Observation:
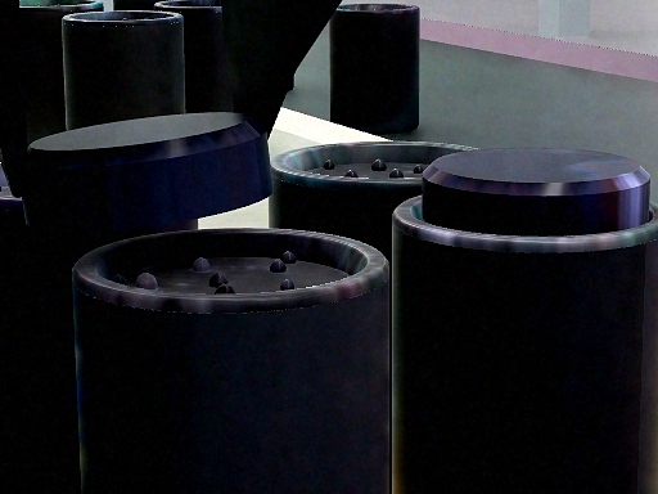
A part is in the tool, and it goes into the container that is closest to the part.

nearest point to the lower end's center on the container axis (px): (230, 217)
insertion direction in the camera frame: [0.01, 0.98, 0.22]
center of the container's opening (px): (231, 259)
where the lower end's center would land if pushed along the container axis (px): (151, 246)
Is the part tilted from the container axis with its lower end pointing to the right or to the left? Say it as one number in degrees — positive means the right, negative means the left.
6
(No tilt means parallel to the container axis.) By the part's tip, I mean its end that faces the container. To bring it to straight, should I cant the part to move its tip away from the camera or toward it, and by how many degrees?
Tip away from the camera, 2°
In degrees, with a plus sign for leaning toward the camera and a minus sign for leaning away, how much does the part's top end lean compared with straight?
-2°
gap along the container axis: 9.9 mm
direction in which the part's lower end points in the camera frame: [0.12, 0.97, 0.19]
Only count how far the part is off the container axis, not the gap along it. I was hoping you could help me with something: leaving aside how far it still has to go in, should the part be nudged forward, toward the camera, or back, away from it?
forward
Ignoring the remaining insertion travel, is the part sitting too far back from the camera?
Yes.
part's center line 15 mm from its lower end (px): (141, 142)
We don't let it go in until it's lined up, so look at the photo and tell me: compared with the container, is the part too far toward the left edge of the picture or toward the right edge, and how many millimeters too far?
Toward the left edge, 18.3 mm
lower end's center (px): (150, 205)
